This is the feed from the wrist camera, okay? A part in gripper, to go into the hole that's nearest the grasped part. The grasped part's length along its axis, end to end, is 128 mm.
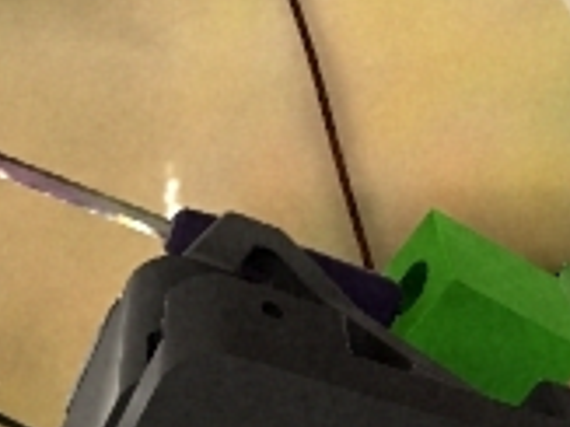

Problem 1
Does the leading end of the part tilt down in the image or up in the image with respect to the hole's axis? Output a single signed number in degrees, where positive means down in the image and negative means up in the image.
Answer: -7
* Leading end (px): (394, 308)
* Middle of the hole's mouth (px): (410, 287)
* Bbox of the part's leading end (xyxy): [381, 284, 407, 331]
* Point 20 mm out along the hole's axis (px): (339, 249)
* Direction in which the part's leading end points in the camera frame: [0.91, 0.33, 0.27]
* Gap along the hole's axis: 1.6 mm
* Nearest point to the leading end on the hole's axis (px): (404, 284)
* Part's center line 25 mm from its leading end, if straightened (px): (303, 260)
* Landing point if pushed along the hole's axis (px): (400, 310)
